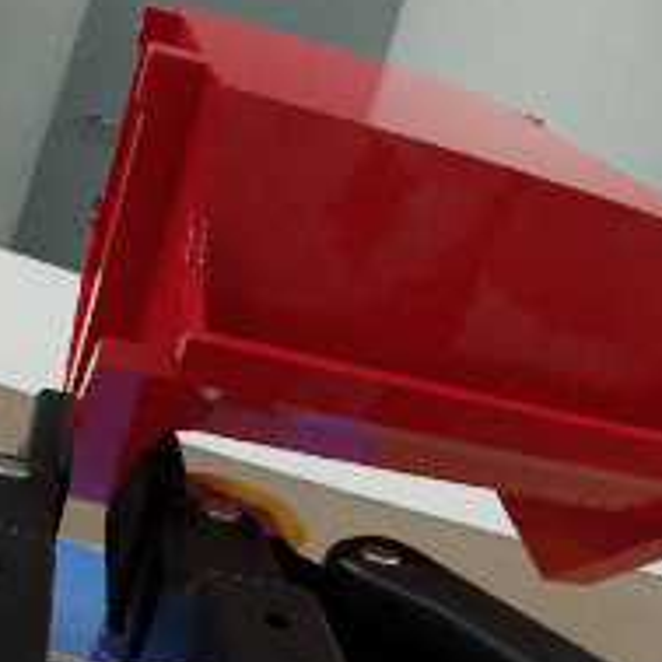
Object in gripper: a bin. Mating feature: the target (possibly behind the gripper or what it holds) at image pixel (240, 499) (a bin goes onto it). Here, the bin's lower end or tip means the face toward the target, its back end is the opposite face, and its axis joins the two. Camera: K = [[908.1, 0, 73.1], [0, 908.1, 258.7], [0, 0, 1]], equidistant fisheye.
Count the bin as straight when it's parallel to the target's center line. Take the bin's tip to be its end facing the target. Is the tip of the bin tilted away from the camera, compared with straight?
Yes
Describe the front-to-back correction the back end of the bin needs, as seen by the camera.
Leaning away from the camera
